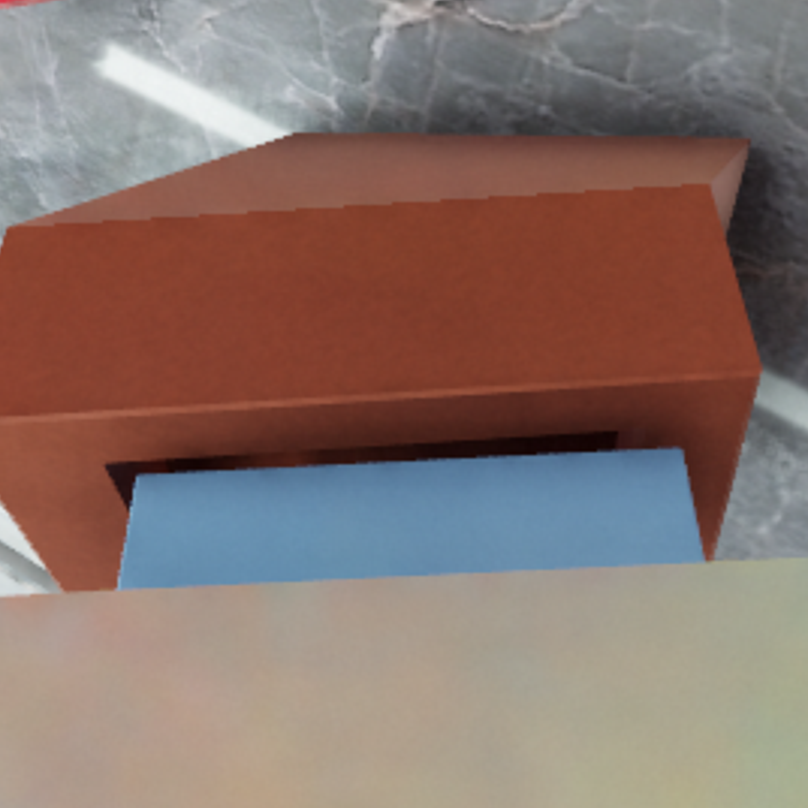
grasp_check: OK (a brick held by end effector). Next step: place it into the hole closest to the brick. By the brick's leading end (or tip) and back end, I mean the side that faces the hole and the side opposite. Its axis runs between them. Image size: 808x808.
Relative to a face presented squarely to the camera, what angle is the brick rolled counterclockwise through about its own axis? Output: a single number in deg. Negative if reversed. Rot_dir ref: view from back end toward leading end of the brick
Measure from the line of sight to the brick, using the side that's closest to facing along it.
2
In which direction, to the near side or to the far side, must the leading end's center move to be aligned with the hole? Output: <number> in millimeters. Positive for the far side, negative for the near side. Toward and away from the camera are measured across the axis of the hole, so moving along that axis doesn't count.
1.9
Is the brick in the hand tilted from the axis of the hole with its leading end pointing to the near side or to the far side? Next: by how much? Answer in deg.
near side, 1°
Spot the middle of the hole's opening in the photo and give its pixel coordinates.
(387, 516)
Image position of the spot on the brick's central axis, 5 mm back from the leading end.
(418, 562)
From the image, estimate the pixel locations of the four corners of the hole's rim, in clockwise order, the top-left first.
(102, 463), (645, 428), (627, 561), (169, 590)
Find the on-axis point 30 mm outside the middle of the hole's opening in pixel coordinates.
(387, 750)
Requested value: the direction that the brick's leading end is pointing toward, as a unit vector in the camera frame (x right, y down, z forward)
[-0.05, -0.76, 0.64]
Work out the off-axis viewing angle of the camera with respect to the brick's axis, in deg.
61°
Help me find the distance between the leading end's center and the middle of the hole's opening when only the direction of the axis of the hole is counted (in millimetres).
2.7 mm
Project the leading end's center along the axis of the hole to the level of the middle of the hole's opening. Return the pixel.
(417, 508)
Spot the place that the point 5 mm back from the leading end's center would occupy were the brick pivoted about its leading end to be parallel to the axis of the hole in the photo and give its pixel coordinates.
(418, 562)
